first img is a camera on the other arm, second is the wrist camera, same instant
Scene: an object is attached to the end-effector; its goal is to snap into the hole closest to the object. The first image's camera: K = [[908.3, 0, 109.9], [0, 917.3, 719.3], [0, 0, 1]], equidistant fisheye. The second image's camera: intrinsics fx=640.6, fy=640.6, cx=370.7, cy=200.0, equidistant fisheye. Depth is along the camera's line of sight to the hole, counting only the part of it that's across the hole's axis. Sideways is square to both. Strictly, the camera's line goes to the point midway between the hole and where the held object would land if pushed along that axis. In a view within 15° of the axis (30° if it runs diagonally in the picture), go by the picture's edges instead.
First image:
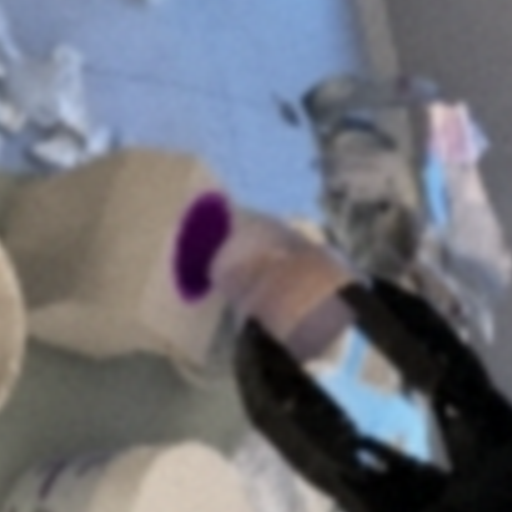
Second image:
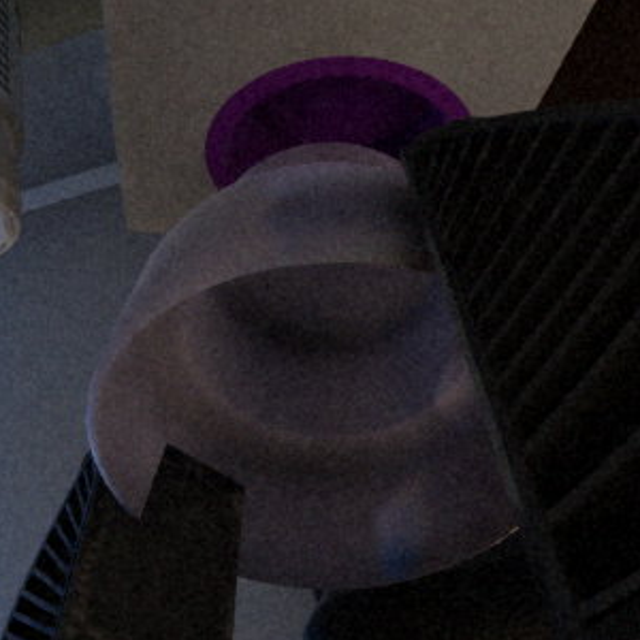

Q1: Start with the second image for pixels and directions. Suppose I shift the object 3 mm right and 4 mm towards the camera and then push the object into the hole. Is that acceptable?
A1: Not yet. Tilt the object's back end 28 degrees away from the camera, pivoting on its leading end. Then make that move, and push it straight in.
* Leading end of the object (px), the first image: (243, 248)
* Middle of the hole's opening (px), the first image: (203, 247)
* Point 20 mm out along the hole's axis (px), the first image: (240, 256)
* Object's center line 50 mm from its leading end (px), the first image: (314, 318)
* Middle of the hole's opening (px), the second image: (341, 160)
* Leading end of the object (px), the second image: (329, 249)
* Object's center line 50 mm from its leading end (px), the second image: (336, 436)
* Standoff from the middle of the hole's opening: 19 mm
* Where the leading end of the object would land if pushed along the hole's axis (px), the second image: (326, 174)
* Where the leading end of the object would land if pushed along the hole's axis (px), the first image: (208, 240)
